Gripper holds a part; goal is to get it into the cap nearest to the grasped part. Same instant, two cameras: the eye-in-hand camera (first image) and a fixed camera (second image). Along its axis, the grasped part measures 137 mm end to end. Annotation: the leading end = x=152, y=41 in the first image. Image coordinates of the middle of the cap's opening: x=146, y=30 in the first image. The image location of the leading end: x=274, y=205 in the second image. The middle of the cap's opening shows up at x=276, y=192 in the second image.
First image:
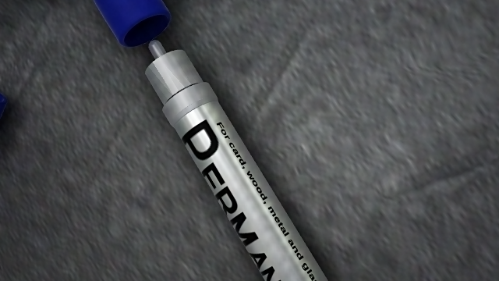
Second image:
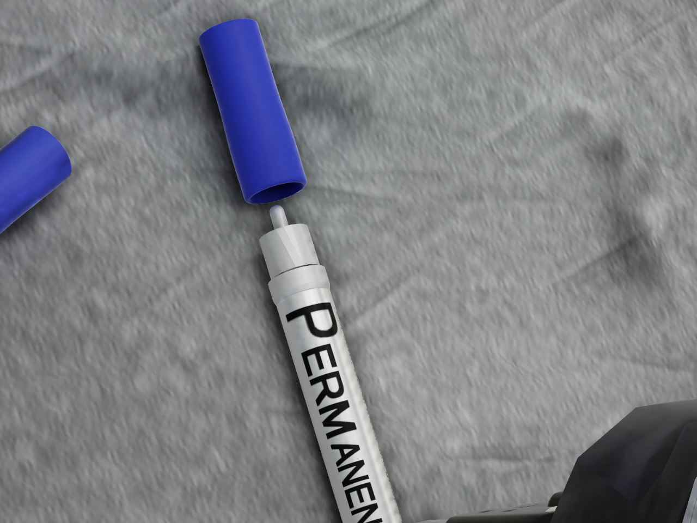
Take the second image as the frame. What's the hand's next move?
Shift the part 1.3 mm right and 0.9 mm toward the camera. Then slide it straight in.
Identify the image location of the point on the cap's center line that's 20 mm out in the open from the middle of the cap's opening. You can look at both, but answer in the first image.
x=182, y=89
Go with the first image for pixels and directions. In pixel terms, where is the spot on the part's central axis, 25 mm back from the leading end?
x=196, y=114
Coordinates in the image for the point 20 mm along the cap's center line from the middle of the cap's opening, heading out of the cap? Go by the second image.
x=298, y=266
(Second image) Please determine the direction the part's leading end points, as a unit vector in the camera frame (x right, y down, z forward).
[-0.29, -0.92, 0.25]
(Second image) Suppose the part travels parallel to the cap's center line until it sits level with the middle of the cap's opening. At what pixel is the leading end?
x=271, y=195
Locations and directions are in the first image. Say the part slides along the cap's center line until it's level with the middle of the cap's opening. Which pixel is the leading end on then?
x=147, y=33
